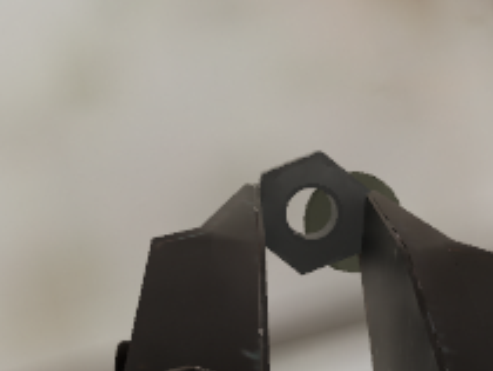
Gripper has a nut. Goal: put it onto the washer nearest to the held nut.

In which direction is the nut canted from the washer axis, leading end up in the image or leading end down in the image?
up
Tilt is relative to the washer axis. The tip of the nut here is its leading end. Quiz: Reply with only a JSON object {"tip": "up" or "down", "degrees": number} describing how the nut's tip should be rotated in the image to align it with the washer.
{"tip": "down", "degrees": 5}
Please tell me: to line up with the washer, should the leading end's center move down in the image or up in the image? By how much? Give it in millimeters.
1.8 mm down
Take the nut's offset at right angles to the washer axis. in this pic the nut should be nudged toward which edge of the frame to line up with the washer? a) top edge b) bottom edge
b
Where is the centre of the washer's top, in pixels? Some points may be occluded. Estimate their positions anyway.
(355, 222)
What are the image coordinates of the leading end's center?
(307, 209)
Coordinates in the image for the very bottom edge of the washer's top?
(355, 273)
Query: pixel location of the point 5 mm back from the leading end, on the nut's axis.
(310, 212)
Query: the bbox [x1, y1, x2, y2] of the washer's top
[306, 171, 403, 273]
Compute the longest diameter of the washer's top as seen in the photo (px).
102
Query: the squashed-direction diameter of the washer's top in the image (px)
97
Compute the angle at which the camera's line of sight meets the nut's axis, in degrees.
7
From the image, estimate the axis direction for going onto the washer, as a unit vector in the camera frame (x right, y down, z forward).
[-0.12, -0.13, 0.98]
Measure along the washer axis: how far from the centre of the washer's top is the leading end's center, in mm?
9.5 mm
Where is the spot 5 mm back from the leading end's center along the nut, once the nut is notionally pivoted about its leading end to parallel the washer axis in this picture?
(315, 208)
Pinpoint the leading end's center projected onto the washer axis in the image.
(373, 222)
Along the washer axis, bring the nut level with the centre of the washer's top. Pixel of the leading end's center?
(294, 210)
